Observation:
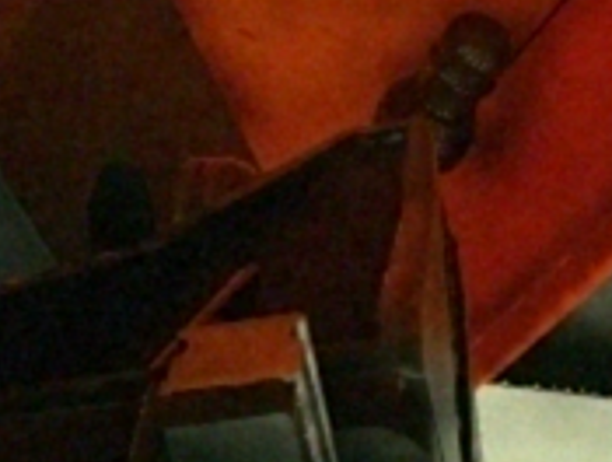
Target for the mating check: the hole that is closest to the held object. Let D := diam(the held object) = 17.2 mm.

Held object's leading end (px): [192, 219]
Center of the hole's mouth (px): [122, 223]
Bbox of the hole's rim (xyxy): [88, 160, 155, 288]
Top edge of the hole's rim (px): [119, 160]
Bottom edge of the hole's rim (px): [126, 287]
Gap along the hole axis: 12.1 mm
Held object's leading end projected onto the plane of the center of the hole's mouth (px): [121, 227]
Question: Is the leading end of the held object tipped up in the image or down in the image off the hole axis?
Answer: Up
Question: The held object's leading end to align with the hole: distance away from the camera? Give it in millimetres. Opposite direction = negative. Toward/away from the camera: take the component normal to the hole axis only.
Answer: 0.3
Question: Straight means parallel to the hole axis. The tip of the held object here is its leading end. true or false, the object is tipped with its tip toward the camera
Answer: true
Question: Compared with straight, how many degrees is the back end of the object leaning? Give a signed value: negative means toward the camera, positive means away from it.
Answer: +6°
